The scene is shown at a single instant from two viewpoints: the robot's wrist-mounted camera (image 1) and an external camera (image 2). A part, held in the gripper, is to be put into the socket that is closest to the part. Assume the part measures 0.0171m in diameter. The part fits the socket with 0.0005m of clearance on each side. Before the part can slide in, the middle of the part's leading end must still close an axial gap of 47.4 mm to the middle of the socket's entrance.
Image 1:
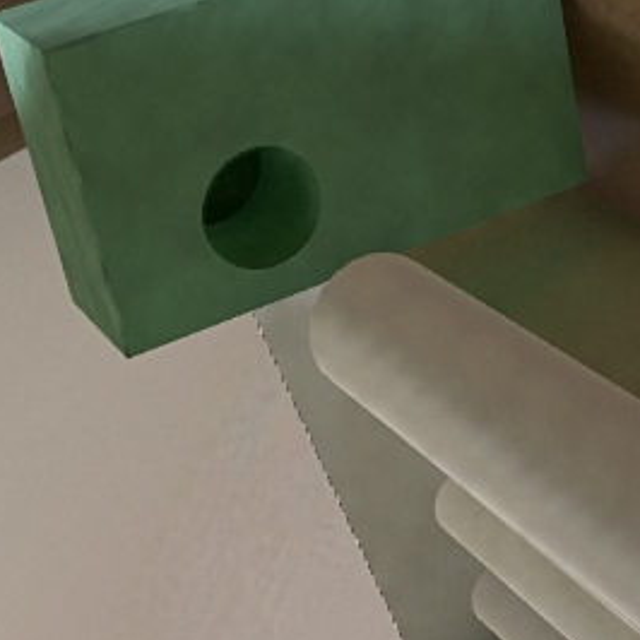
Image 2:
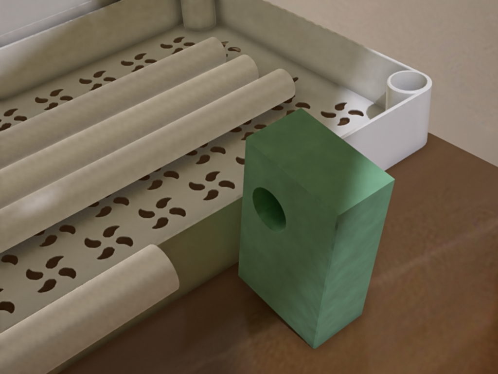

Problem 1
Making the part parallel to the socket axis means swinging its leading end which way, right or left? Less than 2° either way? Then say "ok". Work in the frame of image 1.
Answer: ok
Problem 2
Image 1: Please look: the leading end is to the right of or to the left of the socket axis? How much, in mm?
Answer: 5 mm left
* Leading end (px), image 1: (375, 322)
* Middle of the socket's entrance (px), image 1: (262, 208)
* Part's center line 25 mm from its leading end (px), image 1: (480, 395)
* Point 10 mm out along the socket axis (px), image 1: (290, 228)
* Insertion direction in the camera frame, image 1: [-0.45, -0.30, 0.84]
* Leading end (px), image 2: (163, 267)
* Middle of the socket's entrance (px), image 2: (269, 209)
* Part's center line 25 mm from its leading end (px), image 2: (98, 307)
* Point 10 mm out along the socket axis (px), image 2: (247, 222)
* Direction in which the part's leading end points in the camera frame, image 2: [0.76, -0.45, 0.47]
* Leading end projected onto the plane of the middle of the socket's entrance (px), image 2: (272, 201)
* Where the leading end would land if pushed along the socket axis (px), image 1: (226, 213)
